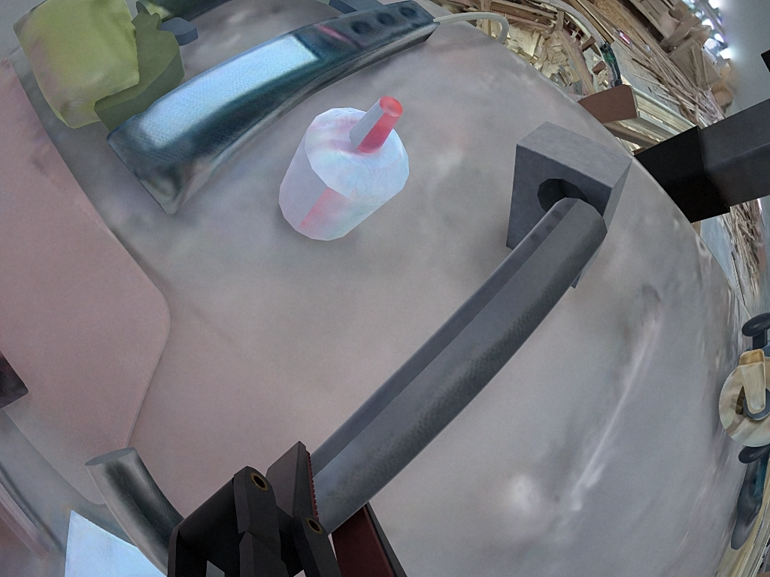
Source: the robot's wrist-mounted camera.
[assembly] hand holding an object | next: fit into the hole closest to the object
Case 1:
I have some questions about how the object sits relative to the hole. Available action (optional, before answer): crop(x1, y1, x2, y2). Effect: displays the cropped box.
crop(410, 120, 670, 380)
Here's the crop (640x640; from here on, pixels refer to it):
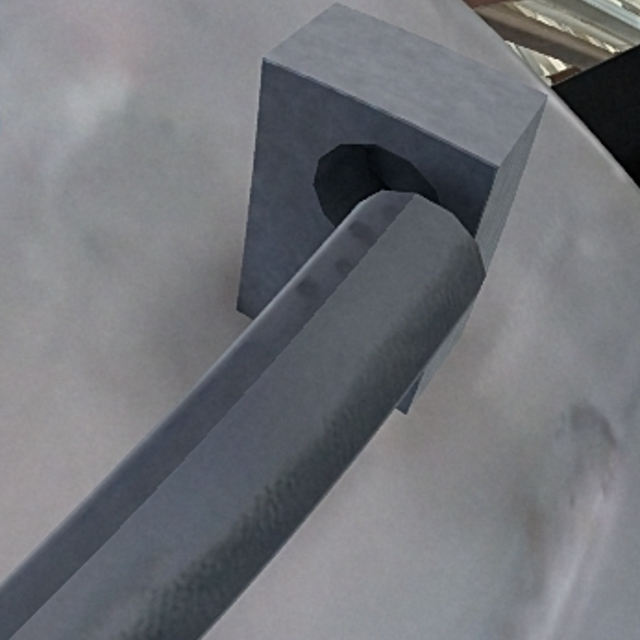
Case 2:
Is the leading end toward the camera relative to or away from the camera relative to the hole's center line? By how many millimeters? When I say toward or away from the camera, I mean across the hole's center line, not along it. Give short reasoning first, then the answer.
Leading end at (418, 248), hole at (377, 203)
Gap along the axis ≈ 13.8 mm
Pushed straight in, it lands at (439, 221)
Its miss has a component of 28.3 px toward the camera
Scale that way ≈ 2.77 px/mm
Offset = 28.3 / 2.77 = 10.2 mm
Answer: 10.2 mm toward
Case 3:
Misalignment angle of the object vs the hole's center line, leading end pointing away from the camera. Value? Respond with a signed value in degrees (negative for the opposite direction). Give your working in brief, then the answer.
If it were straight, the object would be seen about 42° from end-on
It's seen about 48° from end-on
Its tail end leans 48 - 42 = 6° away from the camera, so its leading end points toward the camera
Answer: -6
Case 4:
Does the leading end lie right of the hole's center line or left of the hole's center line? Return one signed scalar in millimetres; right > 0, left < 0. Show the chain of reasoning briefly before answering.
Leading end at (418, 248), hole at (377, 203)
Gap along the axis ≈ 13.8 mm
Pushed straight in, it lands at (439, 221)
Its miss has a component of 59.8 px right
Scale that way ≈ 3.79 px/mm
Offset = 59.8 / 3.79 = 15.8 mm
Answer: +15.8
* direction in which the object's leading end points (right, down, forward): [0.71, -0.66, 0.23]
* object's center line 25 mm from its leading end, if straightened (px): (374, 304)
